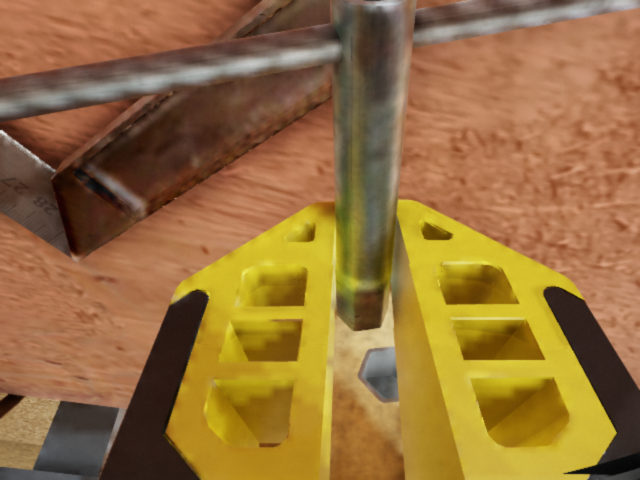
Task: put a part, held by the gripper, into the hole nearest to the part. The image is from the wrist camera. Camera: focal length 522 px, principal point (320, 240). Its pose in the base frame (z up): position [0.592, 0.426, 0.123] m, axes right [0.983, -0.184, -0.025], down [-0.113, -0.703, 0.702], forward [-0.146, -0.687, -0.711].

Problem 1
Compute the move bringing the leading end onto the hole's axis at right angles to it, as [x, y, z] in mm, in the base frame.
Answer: [10.3, -2.4, 0.2]
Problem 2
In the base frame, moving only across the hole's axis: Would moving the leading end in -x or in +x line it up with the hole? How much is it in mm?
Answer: 10.3 mm +x
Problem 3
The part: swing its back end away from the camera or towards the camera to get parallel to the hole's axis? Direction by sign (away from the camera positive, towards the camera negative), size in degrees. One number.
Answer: 2
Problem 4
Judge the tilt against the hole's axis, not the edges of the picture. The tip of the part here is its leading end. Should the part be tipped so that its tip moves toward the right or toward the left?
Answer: Its tip should move toward the left.
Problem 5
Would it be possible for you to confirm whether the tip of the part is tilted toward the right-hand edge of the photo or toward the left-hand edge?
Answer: It is tilted toward the right-hand edge.
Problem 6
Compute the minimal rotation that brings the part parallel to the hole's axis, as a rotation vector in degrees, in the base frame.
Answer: [-1, 0, -5]
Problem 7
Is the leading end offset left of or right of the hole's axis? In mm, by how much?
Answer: 10.4 mm left
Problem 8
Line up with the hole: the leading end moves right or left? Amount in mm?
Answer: 10.4 mm right
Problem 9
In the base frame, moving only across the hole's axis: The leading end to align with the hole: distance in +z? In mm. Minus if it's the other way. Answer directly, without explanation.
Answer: 0.2
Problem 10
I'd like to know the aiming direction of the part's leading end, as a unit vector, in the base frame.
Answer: [-0.15, -0.99, -0.03]
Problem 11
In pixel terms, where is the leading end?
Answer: (362, 311)
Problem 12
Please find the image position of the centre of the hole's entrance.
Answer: (391, 373)
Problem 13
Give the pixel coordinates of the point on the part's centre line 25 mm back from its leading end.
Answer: (364, 237)
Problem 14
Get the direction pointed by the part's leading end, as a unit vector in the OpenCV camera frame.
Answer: [0.04, 0.69, 0.72]
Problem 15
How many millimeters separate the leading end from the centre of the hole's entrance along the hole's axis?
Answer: 26.0 mm
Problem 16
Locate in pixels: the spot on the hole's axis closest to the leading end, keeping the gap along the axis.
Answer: (407, 314)
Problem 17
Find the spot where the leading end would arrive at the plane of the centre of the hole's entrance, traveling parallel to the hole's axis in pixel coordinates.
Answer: (352, 370)
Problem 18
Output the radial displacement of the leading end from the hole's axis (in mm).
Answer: 10.6
